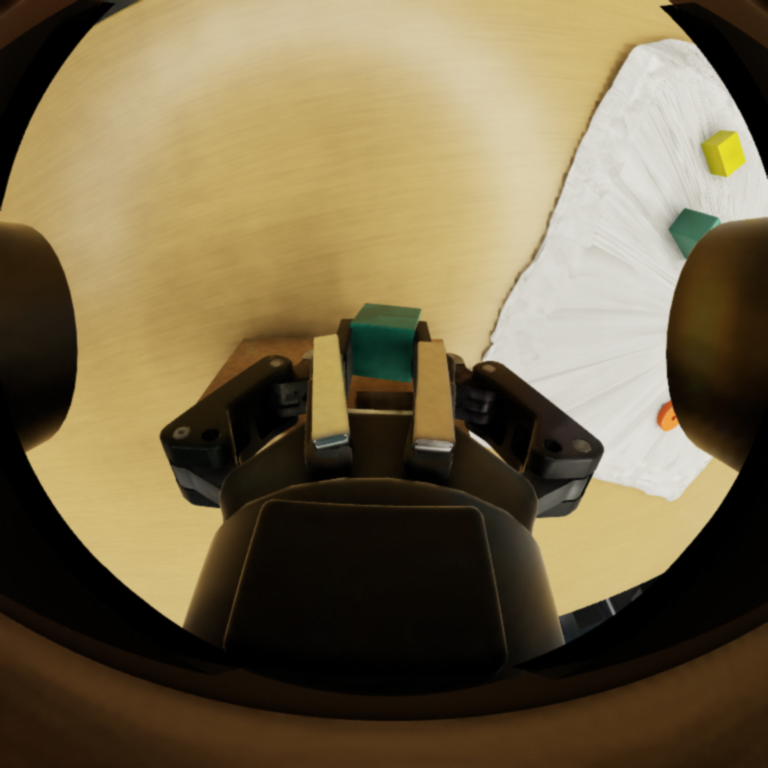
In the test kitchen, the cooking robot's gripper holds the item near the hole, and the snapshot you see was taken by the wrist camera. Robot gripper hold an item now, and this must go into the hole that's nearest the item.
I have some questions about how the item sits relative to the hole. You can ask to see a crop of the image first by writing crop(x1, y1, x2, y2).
crop(320, 300, 500, 480)
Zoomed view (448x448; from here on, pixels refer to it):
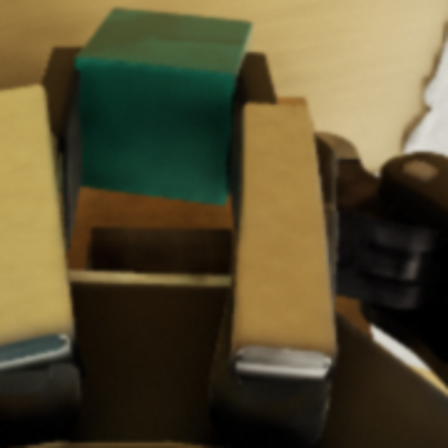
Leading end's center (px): [164, 163]
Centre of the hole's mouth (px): [160, 265]
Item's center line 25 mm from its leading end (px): [167, 49]
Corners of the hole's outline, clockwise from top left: [90, 226], [232, 228], [240, 308], [80, 306]
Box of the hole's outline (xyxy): [80, 226, 240, 308]
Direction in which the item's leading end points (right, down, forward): [-0.02, 0.84, 0.53]
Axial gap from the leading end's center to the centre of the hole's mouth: 0.0164 m
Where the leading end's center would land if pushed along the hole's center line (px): [163, 231]
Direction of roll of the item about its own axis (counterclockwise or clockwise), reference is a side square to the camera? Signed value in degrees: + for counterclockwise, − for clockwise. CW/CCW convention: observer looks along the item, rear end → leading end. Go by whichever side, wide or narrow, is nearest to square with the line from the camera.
-11
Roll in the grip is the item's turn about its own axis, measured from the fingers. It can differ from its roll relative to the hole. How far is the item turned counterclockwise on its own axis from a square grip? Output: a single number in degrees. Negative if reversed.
-11
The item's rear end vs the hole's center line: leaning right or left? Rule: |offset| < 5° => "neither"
neither
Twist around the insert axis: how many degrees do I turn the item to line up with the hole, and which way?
12°, counterclockwise
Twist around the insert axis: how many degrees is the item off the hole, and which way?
12°, clockwise
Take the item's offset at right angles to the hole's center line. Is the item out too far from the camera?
Yes
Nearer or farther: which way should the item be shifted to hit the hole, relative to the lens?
Nearer
